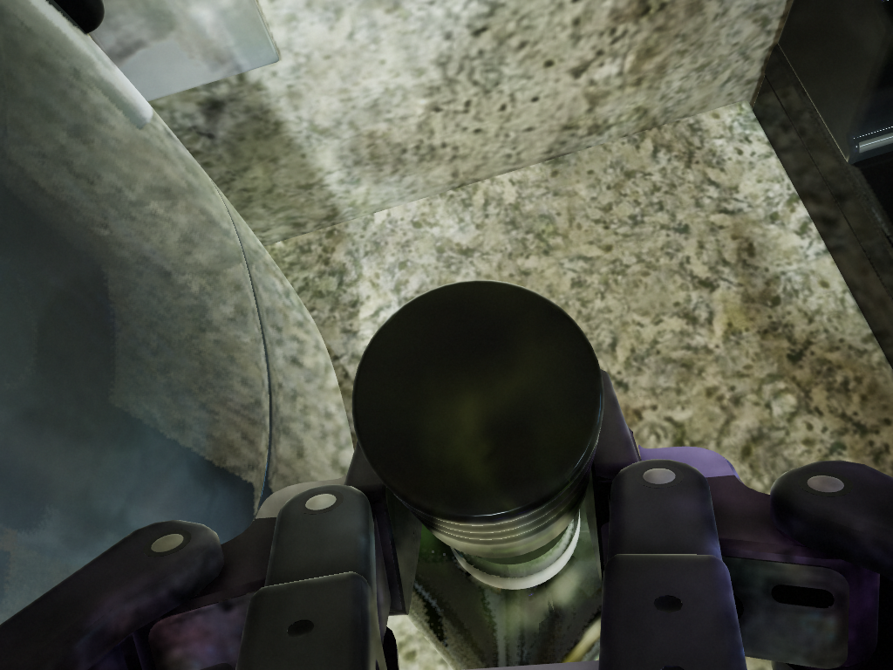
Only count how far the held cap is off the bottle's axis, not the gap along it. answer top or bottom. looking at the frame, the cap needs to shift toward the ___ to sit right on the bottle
top
